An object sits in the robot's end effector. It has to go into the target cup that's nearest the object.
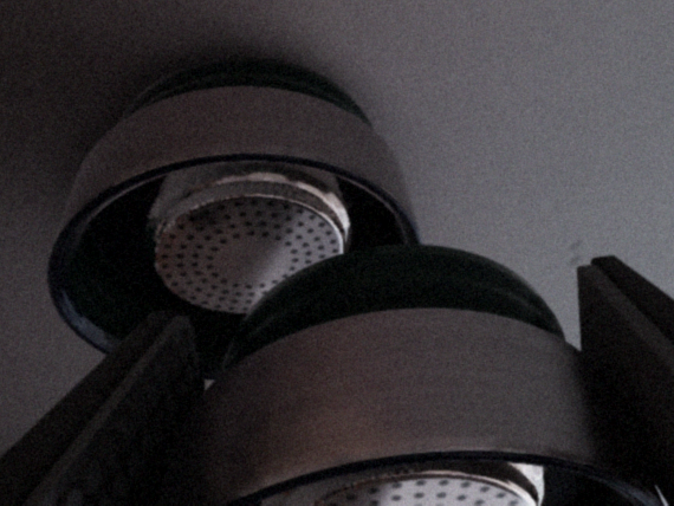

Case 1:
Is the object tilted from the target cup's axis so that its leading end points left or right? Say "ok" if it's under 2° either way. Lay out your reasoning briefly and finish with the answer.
Leading end at [398, 368]
20 mm back along its center line: [406, 476]
If it were straight, that would be at [420, 484]
The difference has a component of 15.5 px left
At about 6.44 px/mm, that's 15.5 / 6.44 = 2.4 mm
Its back end leans asin(2.4 / 20) = 7° that way, so its leading end points right
So: right
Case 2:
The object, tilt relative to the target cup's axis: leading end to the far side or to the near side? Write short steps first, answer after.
If it were straight, the object would be seen about 62° from end-on
It's seen about 52° from end-on
Its back end leans 62 - 52 = 10° to the near side, so its leading end points to the far side
So: far side
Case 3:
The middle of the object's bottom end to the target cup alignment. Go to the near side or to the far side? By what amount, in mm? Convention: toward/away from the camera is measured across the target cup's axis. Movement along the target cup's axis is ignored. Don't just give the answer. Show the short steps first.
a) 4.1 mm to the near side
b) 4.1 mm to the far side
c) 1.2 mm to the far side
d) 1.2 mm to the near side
Leading end at [398, 368], target cup at [253, 288]
Gap along the axis ≈ 19.0 mm
Pushed straight in, it lands at [381, 284]
Its miss has a component of 12.4 px to the far side
Scale that way ≈ 3.04 px/mm
Offset = 12.4 / 3.04 = 4.1 mm
So: a
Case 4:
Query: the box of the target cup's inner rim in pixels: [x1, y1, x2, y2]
[60, 162, 415, 377]
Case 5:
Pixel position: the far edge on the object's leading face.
[394, 461]
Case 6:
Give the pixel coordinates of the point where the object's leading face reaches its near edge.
[402, 242]
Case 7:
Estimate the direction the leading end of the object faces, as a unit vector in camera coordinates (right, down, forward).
[-0.11, -0.53, 0.84]
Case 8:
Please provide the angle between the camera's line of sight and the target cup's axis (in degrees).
53
